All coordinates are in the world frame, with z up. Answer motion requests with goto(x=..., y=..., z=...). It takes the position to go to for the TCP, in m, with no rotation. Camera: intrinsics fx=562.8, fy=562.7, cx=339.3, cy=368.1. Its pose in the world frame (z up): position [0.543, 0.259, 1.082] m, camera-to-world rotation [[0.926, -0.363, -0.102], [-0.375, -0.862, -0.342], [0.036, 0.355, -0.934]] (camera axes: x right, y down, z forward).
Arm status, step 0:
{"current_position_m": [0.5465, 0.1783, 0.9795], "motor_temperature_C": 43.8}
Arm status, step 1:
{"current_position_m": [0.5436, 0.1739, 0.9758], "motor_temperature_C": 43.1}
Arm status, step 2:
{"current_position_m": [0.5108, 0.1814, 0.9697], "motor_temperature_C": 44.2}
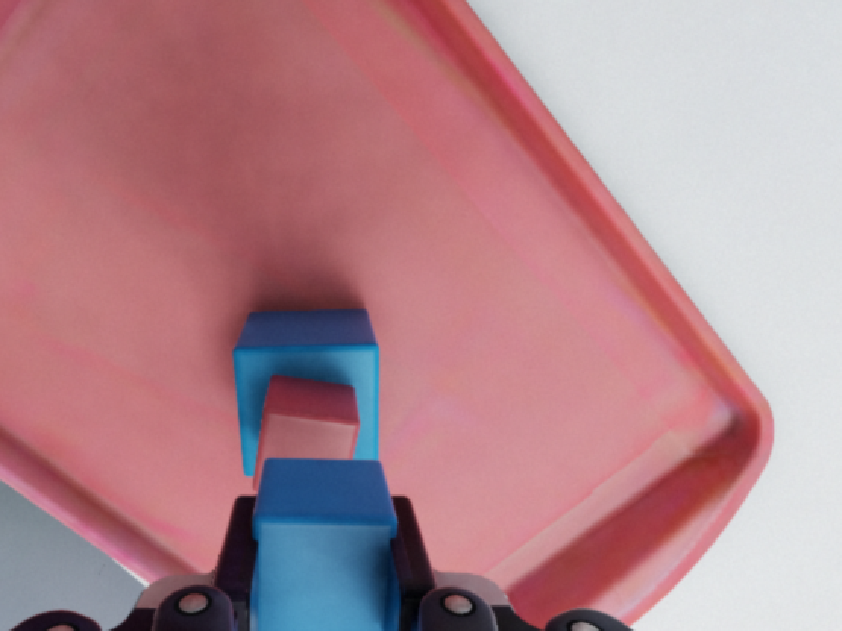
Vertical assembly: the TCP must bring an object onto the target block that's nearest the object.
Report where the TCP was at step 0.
[0.5465, 0.1783, 0.9795]

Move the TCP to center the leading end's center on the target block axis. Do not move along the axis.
goto(x=0.5058, y=0.1815, z=0.9697)

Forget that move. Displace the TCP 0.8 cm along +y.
goto(x=0.5108, y=0.1894, z=0.9697)
